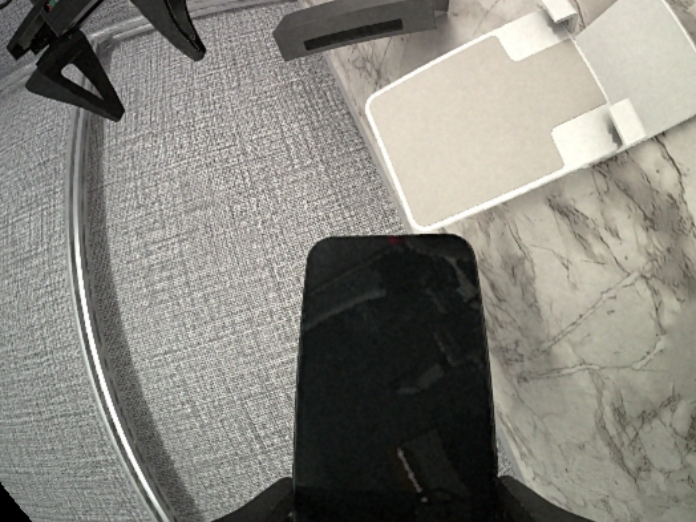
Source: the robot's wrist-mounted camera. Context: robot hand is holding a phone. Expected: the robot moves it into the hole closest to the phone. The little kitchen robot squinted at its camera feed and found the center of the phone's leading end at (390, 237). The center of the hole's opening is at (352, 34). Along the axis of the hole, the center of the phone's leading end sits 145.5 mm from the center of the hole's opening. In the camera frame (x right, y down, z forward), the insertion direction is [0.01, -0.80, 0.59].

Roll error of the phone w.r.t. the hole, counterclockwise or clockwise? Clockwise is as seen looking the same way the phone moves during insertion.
Clockwise
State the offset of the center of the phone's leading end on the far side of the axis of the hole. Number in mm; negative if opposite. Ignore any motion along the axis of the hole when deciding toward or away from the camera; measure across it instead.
25.2
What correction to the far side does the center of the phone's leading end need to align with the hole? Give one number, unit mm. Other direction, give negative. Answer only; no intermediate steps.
-25.2
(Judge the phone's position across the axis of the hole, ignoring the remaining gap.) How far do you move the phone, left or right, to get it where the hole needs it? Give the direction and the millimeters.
27.6 mm left
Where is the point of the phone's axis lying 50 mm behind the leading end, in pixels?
(393, 352)
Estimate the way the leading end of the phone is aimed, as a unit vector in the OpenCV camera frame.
[-0.01, -0.81, 0.58]
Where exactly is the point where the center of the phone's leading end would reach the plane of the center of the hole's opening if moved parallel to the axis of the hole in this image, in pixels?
(388, 66)
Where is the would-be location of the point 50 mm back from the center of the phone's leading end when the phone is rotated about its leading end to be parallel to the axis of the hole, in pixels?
(391, 352)
